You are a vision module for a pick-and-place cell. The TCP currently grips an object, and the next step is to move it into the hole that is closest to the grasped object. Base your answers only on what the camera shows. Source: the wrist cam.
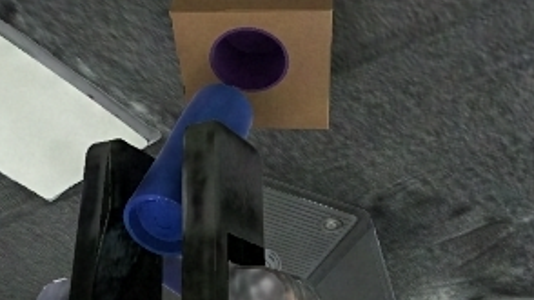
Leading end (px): (221, 112)
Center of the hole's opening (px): (249, 61)
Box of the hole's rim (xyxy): [212, 30, 285, 89]
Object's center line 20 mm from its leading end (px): (198, 156)
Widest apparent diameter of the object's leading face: 65 px
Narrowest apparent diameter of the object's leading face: 53 px
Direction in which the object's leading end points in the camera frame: [0.26, -0.55, 0.80]
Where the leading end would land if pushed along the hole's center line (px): (228, 78)
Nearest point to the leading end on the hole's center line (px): (243, 95)

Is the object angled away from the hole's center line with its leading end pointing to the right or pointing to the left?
Right

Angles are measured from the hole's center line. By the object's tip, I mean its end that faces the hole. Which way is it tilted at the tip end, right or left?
right

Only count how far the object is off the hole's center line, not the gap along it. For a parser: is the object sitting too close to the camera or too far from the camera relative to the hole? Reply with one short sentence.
It is too far from the camera.

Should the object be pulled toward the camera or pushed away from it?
pulled

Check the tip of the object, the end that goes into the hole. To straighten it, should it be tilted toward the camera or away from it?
Toward the camera

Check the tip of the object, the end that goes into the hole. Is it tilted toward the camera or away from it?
Away from it

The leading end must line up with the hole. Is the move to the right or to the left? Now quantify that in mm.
4.6 mm right

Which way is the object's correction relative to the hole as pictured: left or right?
Right
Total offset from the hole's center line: 8.2 mm
